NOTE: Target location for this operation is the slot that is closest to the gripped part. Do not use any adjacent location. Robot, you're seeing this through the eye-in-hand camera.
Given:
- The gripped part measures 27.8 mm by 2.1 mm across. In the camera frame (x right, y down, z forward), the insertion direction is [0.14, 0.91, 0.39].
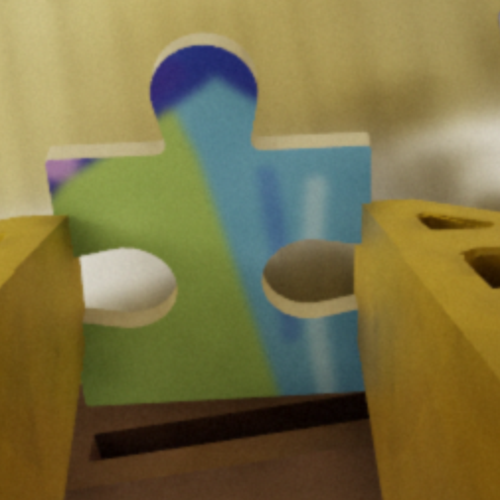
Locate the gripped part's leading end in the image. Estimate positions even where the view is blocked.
(229, 390)
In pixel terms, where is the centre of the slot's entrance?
(234, 425)
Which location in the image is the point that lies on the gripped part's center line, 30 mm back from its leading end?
(208, 138)
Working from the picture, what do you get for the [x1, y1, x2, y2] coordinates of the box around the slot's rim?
[88, 390, 380, 462]
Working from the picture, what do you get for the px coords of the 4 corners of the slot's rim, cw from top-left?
(93, 434), (377, 390), (380, 417), (88, 462)
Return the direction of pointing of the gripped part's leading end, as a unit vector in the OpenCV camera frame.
[0.02, 0.88, 0.47]
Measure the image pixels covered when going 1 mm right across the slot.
10.0
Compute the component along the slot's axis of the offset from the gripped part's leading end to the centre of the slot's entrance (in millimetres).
5.0 mm
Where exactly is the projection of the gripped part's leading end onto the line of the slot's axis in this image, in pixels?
(225, 387)
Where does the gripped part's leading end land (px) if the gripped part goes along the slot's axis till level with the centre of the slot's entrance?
(238, 428)
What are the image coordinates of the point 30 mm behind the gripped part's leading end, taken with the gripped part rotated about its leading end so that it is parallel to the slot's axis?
(168, 127)
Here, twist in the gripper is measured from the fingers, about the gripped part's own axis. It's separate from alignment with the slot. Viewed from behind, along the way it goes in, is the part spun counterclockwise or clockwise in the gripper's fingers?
clockwise
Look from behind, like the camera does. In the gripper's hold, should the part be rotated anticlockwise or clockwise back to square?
It should be rotated anticlockwise by 1.6 degrees.
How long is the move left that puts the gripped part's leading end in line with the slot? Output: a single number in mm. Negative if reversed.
0.3
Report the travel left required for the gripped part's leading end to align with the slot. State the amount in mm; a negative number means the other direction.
0.3
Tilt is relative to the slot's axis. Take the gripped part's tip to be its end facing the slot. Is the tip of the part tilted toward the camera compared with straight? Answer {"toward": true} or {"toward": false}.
{"toward": false}
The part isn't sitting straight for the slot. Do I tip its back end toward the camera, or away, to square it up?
Away
